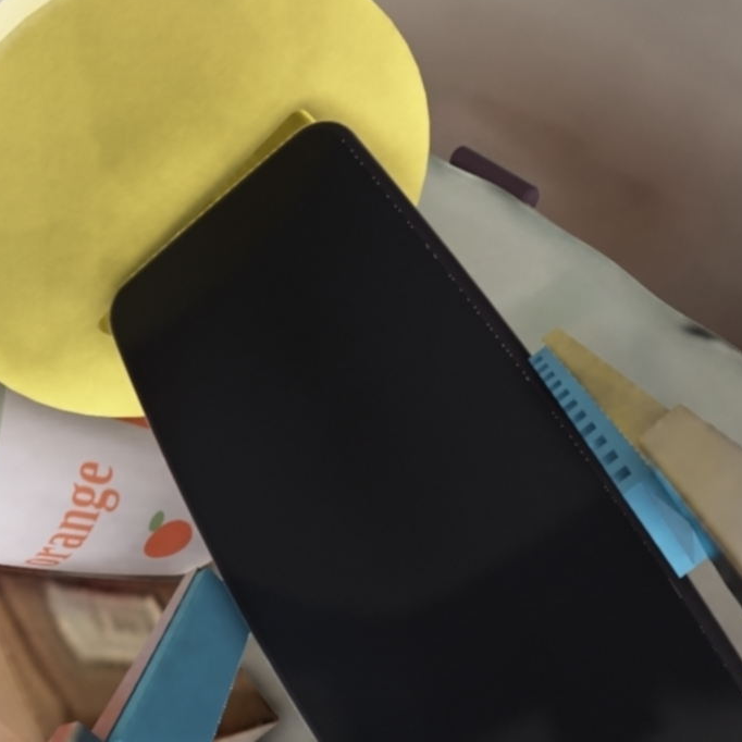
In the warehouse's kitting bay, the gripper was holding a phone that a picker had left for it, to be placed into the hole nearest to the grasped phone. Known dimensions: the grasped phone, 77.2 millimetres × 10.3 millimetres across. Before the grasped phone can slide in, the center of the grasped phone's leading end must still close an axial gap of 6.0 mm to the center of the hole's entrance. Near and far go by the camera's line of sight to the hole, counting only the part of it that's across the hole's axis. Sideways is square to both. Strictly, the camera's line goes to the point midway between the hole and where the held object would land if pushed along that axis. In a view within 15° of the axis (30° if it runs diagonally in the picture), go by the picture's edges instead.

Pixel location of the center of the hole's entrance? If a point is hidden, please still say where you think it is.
[206, 232]

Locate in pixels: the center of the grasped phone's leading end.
[213, 214]

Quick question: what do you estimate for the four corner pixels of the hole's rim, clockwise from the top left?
[299, 104], [328, 134], [129, 344], [92, 327]

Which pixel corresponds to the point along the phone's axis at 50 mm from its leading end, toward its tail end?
[313, 387]

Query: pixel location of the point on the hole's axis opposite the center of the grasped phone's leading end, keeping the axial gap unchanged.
[215, 245]

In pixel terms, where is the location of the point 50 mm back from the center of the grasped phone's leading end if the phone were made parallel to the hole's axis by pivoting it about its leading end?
[313, 356]

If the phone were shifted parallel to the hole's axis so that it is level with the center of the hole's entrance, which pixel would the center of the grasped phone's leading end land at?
[205, 201]

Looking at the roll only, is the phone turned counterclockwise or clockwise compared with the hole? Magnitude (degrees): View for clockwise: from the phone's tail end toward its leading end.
0 deg

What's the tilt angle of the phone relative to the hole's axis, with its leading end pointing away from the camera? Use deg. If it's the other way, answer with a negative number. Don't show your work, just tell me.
-14

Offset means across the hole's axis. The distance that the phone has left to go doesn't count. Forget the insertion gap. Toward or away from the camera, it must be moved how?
Away from the camera
